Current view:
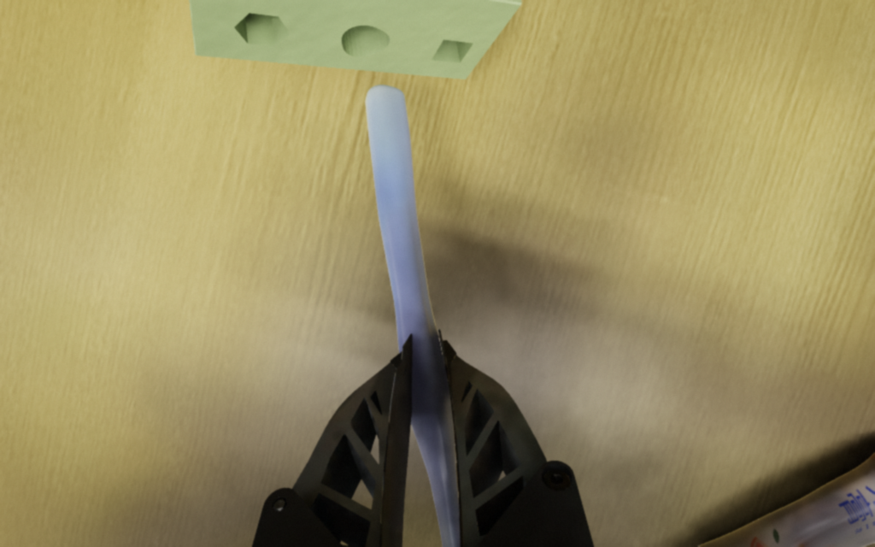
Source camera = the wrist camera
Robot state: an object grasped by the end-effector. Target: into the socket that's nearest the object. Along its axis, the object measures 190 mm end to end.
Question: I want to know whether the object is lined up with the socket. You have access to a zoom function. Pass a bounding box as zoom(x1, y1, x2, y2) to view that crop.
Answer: zoom(230, 0, 510, 280)
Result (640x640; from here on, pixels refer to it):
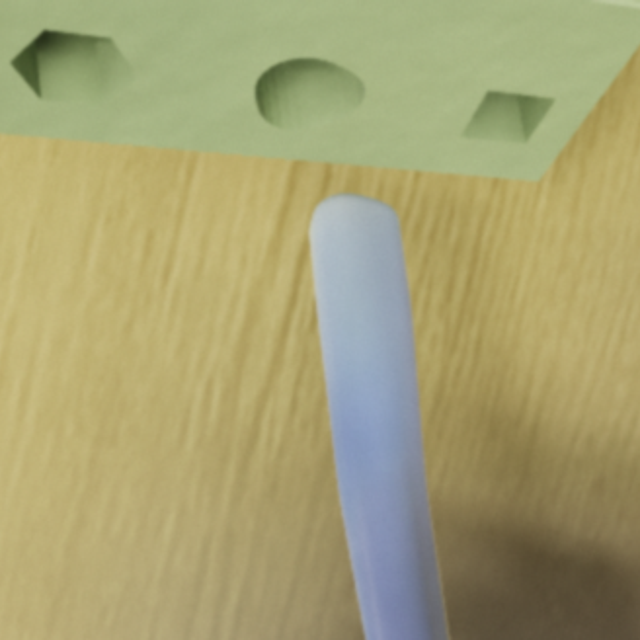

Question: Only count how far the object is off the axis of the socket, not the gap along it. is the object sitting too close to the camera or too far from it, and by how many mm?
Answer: too far from the camera, 5.7 mm
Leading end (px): x=349, y=209
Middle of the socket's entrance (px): x=307, y=95
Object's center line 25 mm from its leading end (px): x=369, y=357
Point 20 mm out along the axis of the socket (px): x=324, y=213

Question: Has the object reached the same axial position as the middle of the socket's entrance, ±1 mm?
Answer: No
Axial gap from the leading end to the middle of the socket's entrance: 16.4 mm
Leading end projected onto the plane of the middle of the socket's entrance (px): x=335, y=115
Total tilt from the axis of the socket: 1 degree
